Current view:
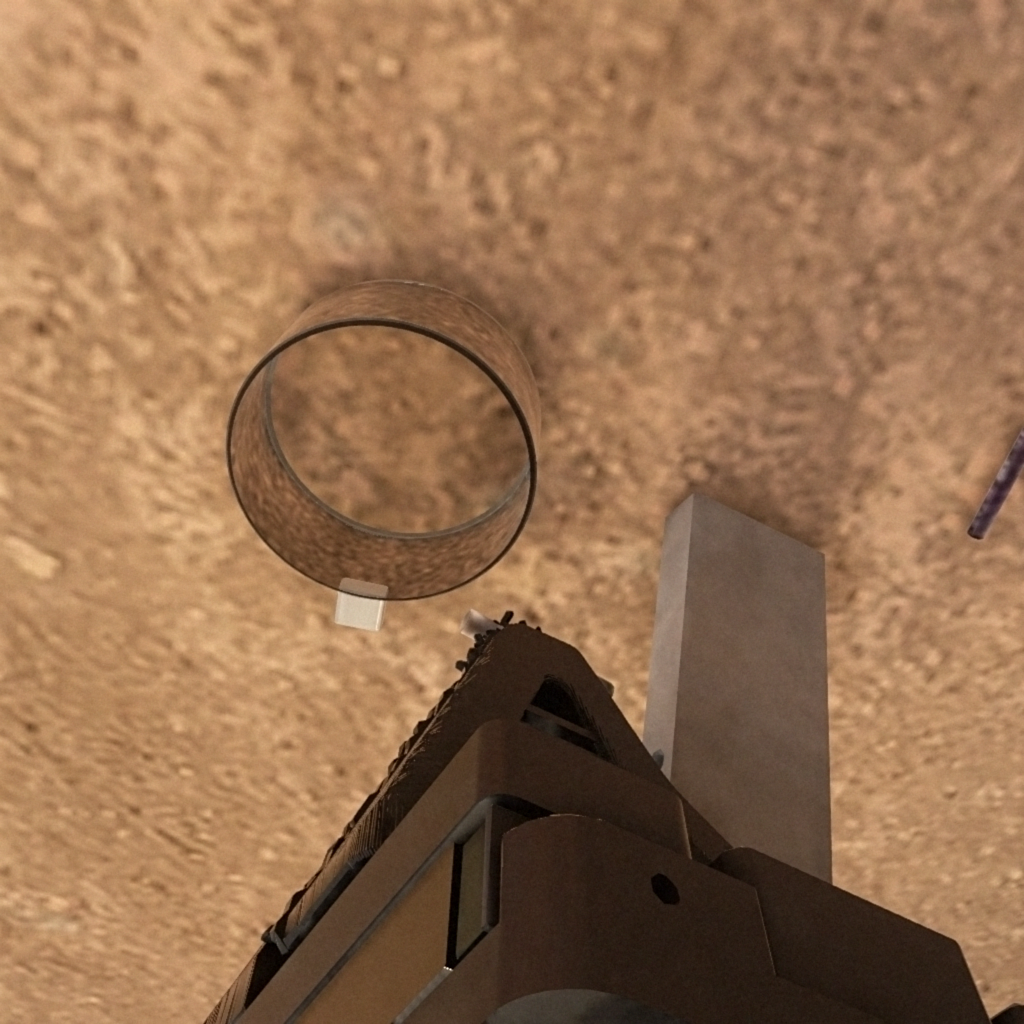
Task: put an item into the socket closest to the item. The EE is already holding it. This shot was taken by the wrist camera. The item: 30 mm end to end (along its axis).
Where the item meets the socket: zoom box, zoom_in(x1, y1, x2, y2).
zoom_in(590, 650, 750, 810)
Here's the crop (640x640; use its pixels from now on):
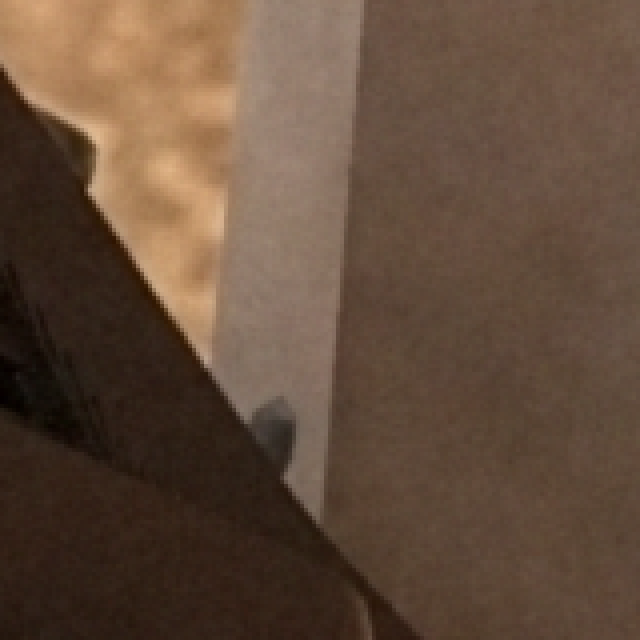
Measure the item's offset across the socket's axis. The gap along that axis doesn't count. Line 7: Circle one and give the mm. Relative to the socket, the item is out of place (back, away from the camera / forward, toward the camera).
Forward, toward the camera, 2 mm
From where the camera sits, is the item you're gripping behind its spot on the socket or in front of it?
In front
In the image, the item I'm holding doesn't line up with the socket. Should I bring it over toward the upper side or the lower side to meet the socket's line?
lower
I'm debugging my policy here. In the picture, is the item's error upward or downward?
Upward
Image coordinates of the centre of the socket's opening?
[264, 452]
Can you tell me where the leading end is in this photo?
[73, 181]
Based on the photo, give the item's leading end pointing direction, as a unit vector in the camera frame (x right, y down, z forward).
[0.85, 0.48, 0.23]
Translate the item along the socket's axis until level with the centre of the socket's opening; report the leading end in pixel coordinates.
[347, 294]
